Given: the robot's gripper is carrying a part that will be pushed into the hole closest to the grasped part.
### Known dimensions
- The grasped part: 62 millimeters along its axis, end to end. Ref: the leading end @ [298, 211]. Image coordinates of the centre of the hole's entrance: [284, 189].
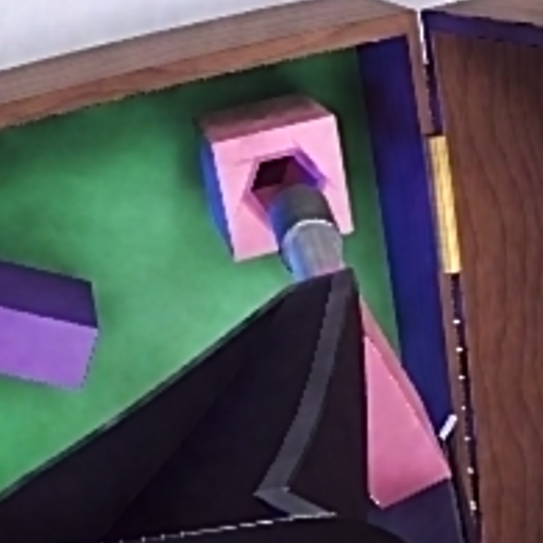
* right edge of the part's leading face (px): [329, 210]
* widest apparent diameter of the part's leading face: 62 px
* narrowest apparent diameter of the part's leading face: 53 px
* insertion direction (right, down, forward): [-0.22, -0.38, 0.90]
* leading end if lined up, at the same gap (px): [311, 221]
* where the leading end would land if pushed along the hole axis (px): [272, 180]

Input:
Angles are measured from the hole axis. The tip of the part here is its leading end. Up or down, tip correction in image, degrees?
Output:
Down 10°

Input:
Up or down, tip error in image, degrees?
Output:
Up 10°
